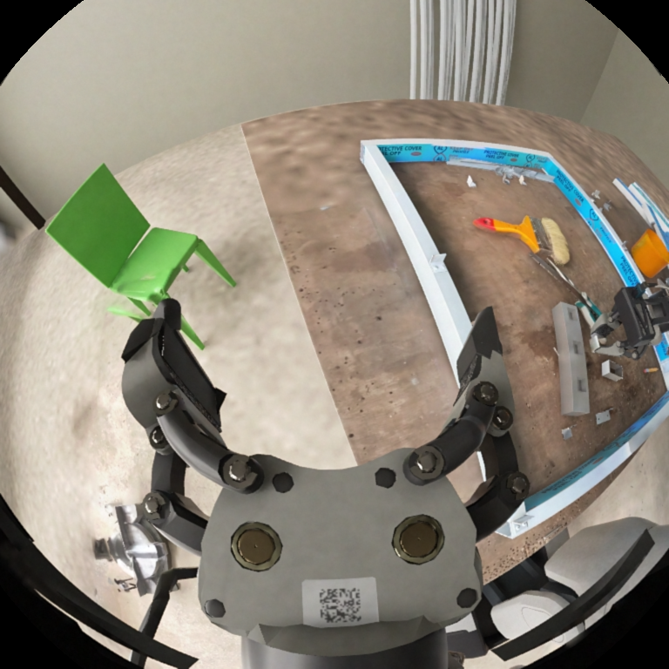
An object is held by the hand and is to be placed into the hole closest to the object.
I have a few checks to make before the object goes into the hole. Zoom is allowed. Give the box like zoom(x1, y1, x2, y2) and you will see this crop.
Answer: zoom(540, 310, 640, 410)
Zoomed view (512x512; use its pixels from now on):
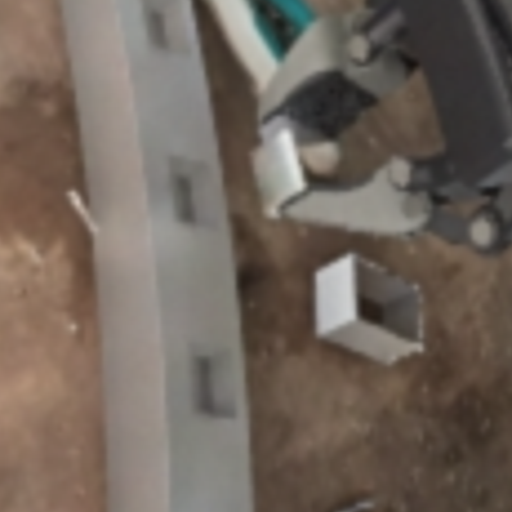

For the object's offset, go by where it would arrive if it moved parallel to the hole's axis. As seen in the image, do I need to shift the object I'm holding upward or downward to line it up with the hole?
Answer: upward

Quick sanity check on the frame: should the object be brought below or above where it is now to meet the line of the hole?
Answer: Above

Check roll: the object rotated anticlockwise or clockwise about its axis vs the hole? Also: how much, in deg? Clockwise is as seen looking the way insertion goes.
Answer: Hard to tell from this view: probably between 10 degrees clockwise and 18 degrees anticlockwise. I'd look again from closer, or from another side.

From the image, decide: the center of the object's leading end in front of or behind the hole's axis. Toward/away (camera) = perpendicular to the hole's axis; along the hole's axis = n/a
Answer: Behind

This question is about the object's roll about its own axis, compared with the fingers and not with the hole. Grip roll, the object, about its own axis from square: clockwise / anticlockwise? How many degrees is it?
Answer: Unclear from this view: probably between 18 degrees clockwise and 10 degrees anticlockwise. I'd look again from closer, or from another side.

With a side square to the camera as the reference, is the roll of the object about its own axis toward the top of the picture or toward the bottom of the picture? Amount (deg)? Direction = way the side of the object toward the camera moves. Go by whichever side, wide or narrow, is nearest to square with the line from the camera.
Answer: Hard to tell from this view: somewhere between 30 degrees up and 2 degrees up. A closer look or another angle would help.

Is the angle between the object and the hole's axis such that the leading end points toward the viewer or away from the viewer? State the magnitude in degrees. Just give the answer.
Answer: Away, 4 degrees
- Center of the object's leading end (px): [276, 184]
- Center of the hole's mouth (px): [193, 192]
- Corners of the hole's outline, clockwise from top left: [166, 153], [210, 163], [219, 230], [175, 221]
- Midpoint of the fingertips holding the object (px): [264, 180]
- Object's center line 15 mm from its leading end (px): [304, 166]
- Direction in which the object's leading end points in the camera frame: [0.09, 0.40, 0.91]
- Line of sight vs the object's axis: 49 degrees
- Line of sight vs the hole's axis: 50 degrees
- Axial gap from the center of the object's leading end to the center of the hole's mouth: 28.0 mm
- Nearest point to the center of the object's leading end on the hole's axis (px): [246, 159]
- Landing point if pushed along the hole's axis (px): [222, 215]
